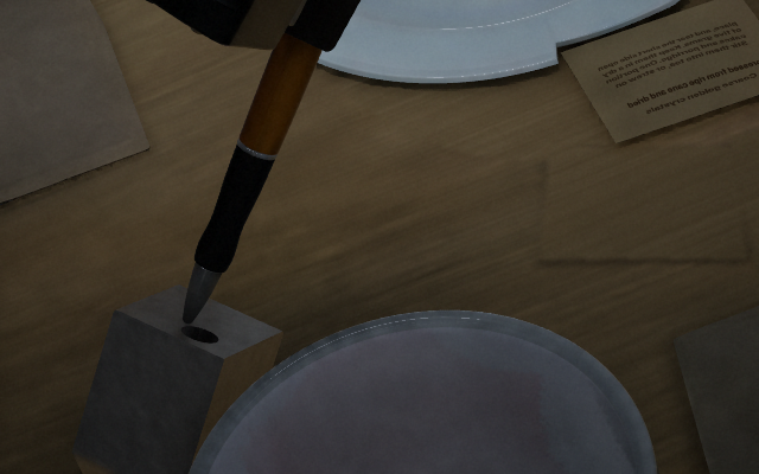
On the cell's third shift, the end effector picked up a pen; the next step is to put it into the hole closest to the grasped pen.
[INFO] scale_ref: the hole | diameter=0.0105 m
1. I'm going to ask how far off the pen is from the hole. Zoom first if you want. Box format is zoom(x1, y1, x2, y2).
zoom(110, 230, 250, 370)
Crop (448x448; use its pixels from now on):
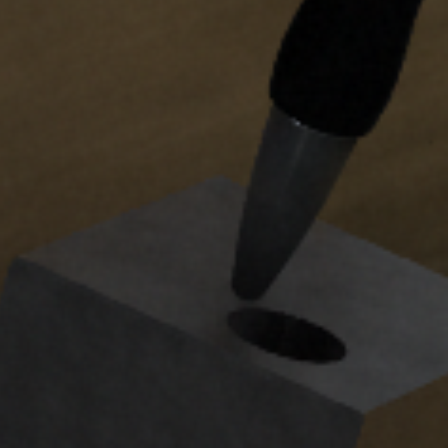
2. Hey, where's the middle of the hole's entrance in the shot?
(286, 335)
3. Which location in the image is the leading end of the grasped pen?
(244, 295)
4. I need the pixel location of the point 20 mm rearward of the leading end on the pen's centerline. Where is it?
(329, 86)
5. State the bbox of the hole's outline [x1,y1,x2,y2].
[226, 308, 346, 363]
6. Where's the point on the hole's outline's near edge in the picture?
(280, 356)
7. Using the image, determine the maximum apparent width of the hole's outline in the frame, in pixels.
126 px
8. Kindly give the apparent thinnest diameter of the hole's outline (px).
42 px
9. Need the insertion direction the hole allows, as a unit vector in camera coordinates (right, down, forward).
[-0.30, 0.91, 0.29]
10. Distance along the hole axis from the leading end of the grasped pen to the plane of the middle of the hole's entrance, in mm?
1 mm
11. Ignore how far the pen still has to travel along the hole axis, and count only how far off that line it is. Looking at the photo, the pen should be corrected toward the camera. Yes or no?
Yes
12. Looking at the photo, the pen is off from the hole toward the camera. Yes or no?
No
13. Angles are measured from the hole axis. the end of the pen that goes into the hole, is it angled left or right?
left
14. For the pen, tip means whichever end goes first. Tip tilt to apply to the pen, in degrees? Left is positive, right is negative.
-4.7°
